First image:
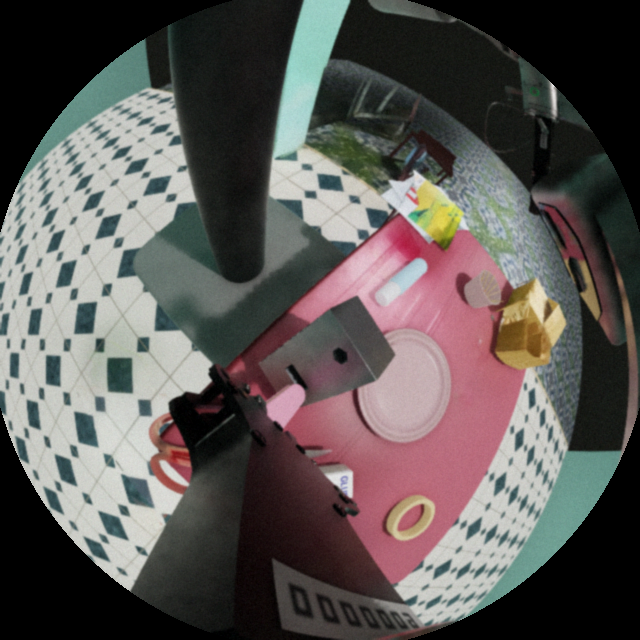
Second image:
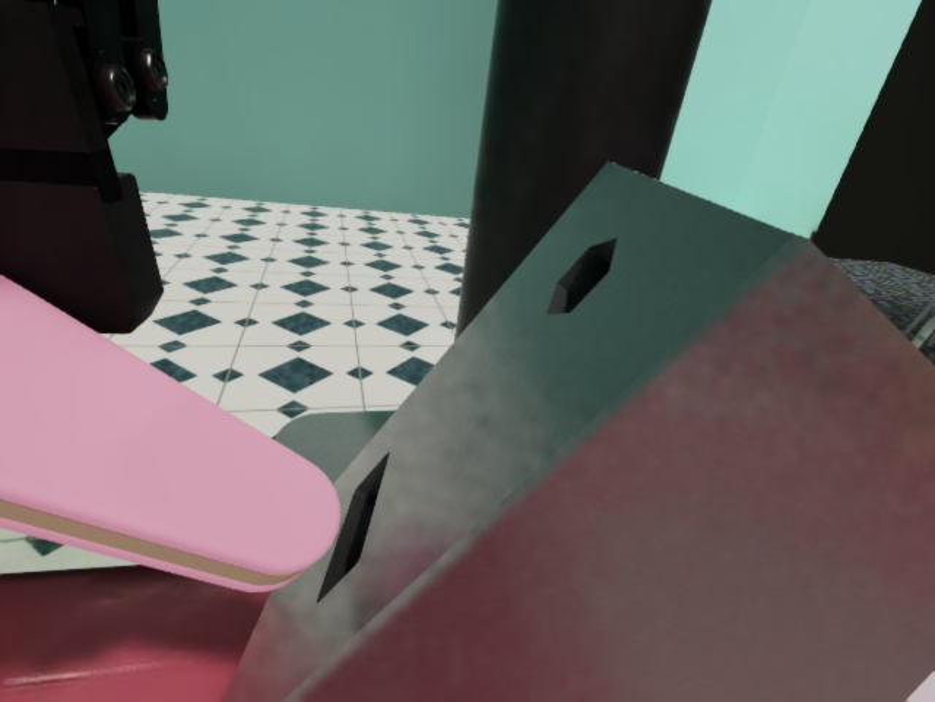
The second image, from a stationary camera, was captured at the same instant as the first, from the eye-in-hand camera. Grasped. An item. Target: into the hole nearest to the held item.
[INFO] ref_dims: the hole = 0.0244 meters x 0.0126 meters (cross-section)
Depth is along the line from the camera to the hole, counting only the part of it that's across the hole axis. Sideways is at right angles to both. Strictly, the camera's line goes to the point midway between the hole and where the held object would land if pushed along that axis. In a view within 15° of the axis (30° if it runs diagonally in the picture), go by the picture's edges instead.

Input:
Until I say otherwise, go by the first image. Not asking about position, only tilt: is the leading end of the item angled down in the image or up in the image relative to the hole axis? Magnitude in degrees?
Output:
5° up
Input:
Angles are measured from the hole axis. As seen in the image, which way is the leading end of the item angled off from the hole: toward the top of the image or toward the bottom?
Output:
top
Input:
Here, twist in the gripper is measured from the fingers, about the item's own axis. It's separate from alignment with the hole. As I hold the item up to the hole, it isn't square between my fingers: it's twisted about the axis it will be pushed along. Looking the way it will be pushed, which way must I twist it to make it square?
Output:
Counterclockwise
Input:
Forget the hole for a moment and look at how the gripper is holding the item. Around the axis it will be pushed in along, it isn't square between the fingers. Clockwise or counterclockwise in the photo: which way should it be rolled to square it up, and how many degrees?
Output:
counterclockwise, 10 degrees
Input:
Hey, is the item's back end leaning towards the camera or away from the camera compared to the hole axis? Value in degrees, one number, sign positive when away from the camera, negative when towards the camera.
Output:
-1
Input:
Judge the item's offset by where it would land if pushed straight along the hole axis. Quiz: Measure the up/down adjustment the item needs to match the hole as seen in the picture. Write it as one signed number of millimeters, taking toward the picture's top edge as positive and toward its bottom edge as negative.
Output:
+8.3 mm
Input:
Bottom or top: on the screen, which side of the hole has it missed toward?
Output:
bottom
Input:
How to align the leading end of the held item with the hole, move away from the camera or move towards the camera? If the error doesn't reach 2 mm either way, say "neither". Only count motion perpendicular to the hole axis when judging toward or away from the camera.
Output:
neither
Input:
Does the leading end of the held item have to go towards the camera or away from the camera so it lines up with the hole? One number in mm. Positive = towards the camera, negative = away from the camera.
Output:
-0.4
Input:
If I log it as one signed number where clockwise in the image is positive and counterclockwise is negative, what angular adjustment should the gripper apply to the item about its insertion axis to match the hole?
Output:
-9°
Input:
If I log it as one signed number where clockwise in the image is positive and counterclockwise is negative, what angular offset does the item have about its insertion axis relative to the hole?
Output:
9°
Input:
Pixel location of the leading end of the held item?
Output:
x=299, y=389
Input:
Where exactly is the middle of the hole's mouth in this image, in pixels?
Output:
x=296, y=378
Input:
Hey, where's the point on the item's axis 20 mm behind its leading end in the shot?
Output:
x=284, y=403
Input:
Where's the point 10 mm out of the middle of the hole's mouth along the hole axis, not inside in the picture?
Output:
x=288, y=384
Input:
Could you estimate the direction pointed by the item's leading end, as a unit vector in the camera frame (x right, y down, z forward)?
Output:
[0.50, -0.36, 0.78]
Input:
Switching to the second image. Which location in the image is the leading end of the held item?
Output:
x=324, y=543
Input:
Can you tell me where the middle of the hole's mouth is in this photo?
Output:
x=356, y=519
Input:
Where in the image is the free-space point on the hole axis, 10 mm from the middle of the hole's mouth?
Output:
x=303, y=490
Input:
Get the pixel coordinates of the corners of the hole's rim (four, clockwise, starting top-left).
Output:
x=390, y=449, x=359, y=561, x=314, y=606, x=355, y=489
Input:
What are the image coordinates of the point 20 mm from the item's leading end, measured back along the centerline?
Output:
x=192, y=483
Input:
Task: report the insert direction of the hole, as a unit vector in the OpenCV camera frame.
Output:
[0.79, 0.56, 0.25]
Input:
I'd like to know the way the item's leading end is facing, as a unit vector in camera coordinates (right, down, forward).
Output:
[0.77, 0.54, 0.34]
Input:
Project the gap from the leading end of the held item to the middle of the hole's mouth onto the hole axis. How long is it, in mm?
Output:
4.2 mm
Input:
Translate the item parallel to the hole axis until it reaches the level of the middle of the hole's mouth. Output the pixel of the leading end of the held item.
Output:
x=348, y=556
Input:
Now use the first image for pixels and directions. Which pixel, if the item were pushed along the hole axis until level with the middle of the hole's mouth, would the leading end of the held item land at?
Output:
x=303, y=386
